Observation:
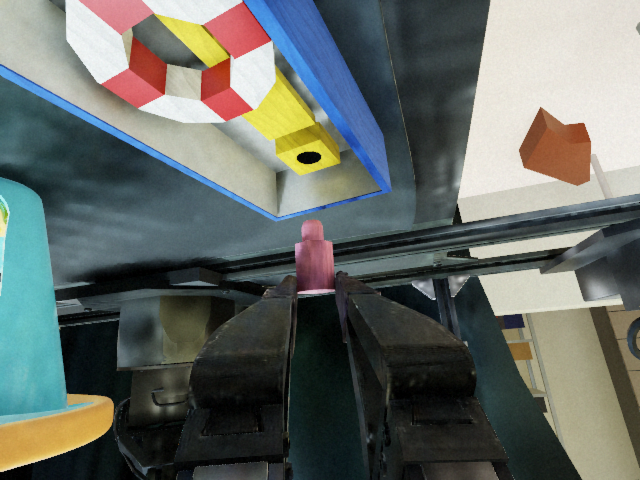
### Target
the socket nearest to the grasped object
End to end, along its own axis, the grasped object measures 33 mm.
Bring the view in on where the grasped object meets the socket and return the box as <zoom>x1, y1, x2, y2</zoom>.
<zoom>190, 110, 430, 350</zoom>
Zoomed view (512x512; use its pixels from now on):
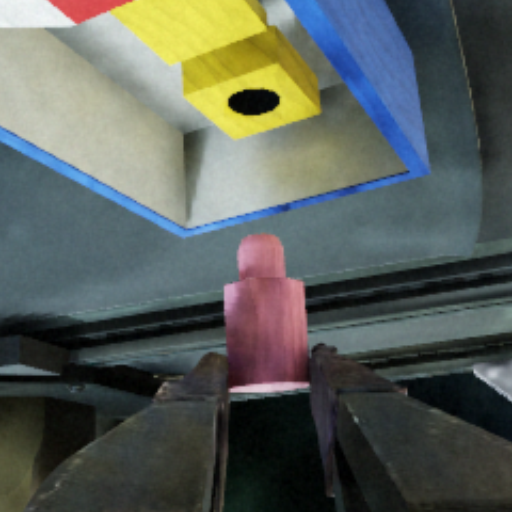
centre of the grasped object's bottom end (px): (259, 238)
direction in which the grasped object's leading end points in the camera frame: [-0.07, -0.97, 0.25]
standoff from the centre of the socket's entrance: 24.4 mm
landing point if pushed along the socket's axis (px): (252, 140)
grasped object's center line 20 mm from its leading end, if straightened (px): (266, 326)

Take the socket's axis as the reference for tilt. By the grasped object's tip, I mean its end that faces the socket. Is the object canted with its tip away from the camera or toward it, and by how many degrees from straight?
Tip toward the camera, 3.5°

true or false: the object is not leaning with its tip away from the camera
true

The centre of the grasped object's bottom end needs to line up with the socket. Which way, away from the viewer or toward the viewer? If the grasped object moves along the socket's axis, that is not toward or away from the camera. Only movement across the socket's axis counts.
toward

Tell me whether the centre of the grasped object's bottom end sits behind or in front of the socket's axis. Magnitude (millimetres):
15.1 mm behind

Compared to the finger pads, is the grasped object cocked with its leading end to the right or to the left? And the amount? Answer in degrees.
2.6° left
